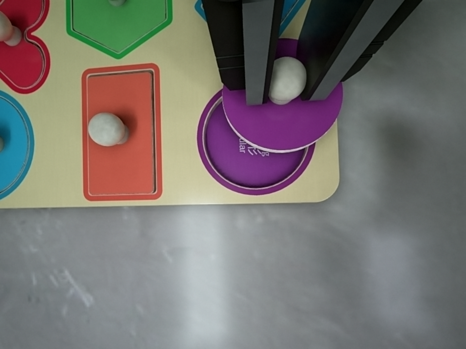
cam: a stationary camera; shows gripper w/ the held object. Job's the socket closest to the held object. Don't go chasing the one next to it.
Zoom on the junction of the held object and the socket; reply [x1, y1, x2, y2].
[130, 0, 420, 290]
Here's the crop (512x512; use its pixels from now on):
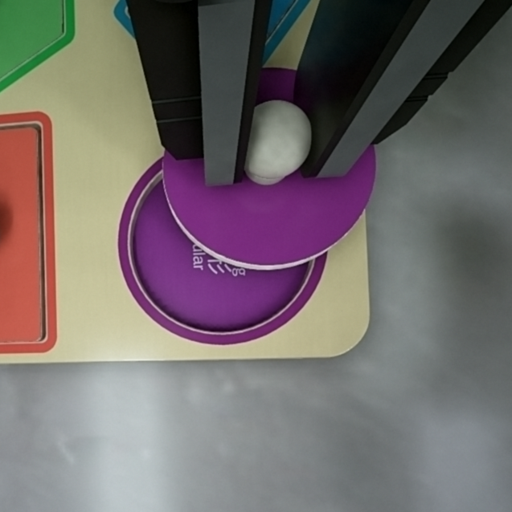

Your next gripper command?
Swing the held object's top 5.4° nearer to the camera, pivoting on its lower end. Move the held object 5.7 mm to the left and 14.6 mm nearer to the camera. Then guide it straight in.

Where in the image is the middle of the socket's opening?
(220, 240)

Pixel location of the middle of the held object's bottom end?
(264, 171)

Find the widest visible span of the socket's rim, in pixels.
187

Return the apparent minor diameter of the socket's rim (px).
180

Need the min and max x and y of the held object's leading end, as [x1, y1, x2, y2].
[164, 78, 369, 269]

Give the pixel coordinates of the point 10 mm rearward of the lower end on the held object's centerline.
(272, 143)

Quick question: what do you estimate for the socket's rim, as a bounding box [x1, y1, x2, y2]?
[131, 151, 315, 332]

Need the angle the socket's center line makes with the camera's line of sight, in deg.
12.0

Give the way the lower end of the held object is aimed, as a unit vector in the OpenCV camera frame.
[0.08, 0.11, 0.99]

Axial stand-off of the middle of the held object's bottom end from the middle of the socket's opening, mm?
Unclear when looking along the axis: about 3 to 14 mm. A side view would help.

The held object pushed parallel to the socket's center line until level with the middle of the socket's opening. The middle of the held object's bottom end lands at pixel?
(259, 184)

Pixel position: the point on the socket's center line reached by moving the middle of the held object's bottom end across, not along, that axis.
(220, 232)

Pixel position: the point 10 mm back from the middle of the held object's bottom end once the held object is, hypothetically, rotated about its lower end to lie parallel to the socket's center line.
(271, 148)

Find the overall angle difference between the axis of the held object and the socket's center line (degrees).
5.5
